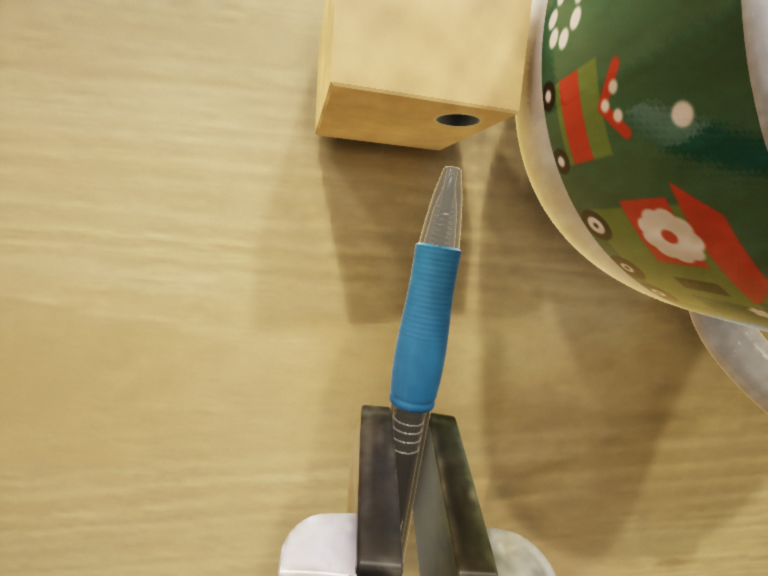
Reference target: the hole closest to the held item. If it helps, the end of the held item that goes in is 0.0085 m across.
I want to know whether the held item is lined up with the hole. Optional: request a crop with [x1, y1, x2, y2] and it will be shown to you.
[360, 70, 610, 320]
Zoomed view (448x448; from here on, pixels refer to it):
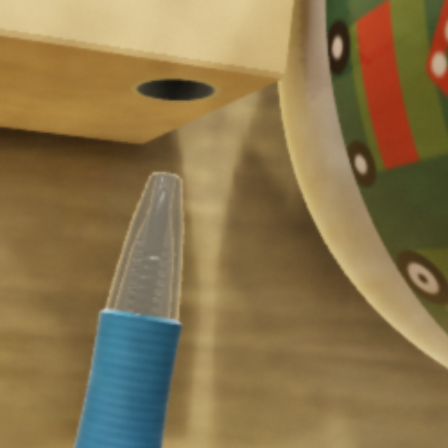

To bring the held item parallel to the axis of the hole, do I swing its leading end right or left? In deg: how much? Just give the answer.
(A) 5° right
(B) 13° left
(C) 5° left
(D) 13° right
C

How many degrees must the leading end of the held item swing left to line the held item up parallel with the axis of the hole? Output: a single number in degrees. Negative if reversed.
5

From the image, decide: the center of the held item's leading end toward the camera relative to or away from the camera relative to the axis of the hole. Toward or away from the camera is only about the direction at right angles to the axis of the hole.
toward
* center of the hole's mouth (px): [175, 90]
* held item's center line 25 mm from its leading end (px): [128, 379]
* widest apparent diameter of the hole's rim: 77 px
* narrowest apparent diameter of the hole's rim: 21 px
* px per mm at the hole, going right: 7.9
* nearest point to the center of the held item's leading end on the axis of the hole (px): [166, 184]
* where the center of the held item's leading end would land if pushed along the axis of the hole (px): [176, 72]
